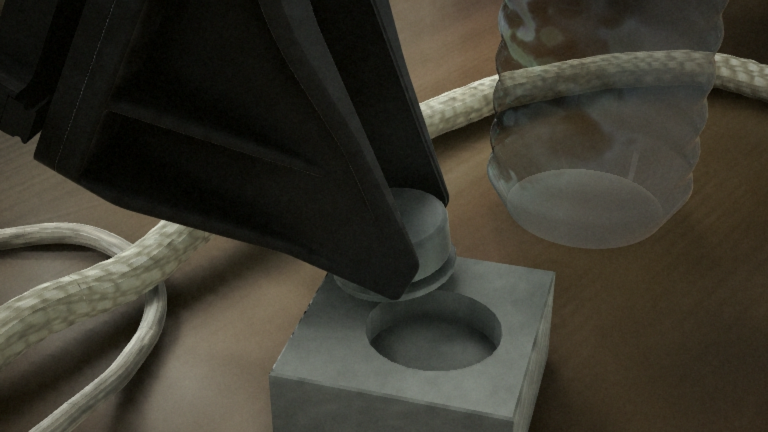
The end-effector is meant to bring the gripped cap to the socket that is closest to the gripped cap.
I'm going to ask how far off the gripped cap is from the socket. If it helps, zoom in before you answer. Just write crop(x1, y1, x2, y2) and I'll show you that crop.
crop(190, 122, 500, 432)
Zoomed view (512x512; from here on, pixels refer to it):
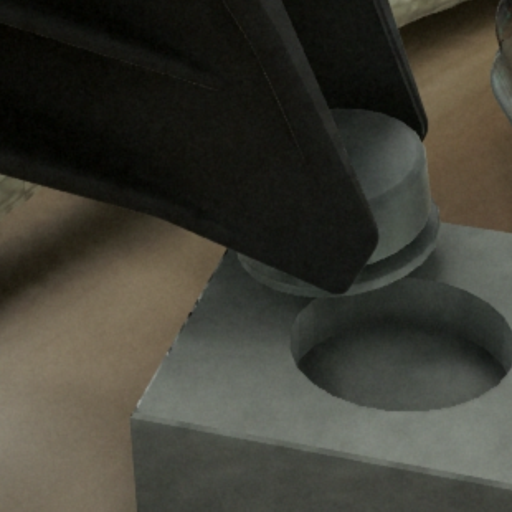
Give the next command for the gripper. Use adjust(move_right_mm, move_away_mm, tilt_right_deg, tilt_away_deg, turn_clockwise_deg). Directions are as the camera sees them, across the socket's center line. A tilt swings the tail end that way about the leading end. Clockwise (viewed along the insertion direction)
adjust(9.4, -22.2, 8, 3, 0)
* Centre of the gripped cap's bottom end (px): x=338, y=235
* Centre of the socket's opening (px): x=402, y=341
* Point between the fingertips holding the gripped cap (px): x=390, y=201
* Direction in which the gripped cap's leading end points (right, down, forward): [0.14, 0.81, 0.56]
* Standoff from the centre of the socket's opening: 2.6 mm
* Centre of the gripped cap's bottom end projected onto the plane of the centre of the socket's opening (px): x=338, y=249
